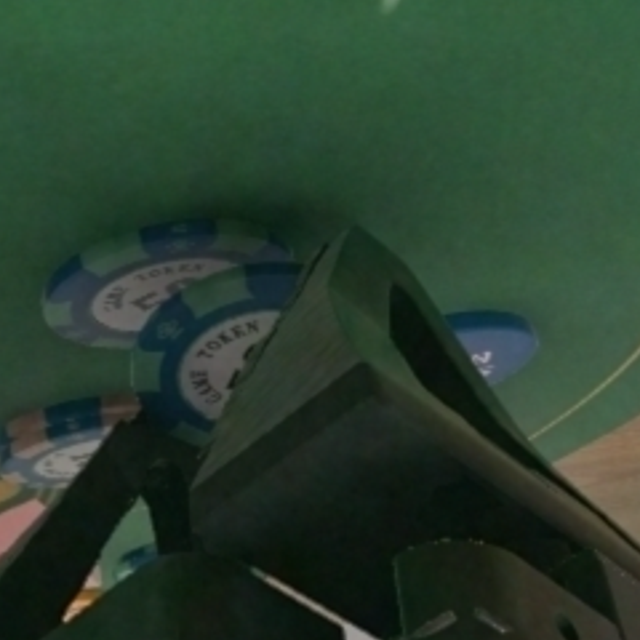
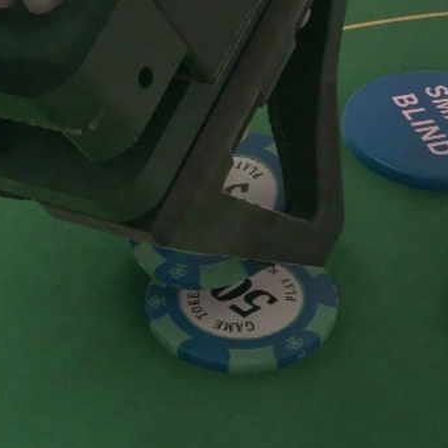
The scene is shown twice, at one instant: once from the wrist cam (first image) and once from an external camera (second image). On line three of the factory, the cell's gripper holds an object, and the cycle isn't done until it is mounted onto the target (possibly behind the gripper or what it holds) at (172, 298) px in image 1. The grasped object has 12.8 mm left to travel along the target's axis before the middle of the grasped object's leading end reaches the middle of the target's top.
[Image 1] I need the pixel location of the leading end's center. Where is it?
(261, 356)
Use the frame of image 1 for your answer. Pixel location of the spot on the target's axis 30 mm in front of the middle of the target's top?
(210, 481)
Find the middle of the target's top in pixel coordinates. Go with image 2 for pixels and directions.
(241, 294)
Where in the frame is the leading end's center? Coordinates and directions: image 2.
(222, 213)
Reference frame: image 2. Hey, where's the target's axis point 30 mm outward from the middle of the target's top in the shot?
(241, 176)
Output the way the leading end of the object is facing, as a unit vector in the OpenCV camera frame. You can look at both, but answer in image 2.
[0.30, 0.56, 0.77]
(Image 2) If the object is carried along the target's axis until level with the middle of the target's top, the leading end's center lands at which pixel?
(223, 260)
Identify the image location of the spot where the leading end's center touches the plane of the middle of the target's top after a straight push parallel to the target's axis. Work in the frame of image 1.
(244, 281)
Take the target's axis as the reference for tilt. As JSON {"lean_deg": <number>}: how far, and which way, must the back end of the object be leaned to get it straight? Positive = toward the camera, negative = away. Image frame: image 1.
{"lean_deg": -22}
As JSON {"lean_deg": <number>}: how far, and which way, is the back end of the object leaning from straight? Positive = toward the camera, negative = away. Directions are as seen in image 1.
{"lean_deg": 22}
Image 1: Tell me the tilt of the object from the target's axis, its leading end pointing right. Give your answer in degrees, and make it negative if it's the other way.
3
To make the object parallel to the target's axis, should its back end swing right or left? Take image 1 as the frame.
Right
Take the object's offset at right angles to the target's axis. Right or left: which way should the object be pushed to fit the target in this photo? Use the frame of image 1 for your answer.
It should be pushed to the left.
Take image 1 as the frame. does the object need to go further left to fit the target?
yes
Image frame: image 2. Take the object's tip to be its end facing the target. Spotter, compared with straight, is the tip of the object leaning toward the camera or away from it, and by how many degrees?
Away from the camera, 10°
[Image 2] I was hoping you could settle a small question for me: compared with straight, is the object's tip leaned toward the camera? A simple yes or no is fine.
No
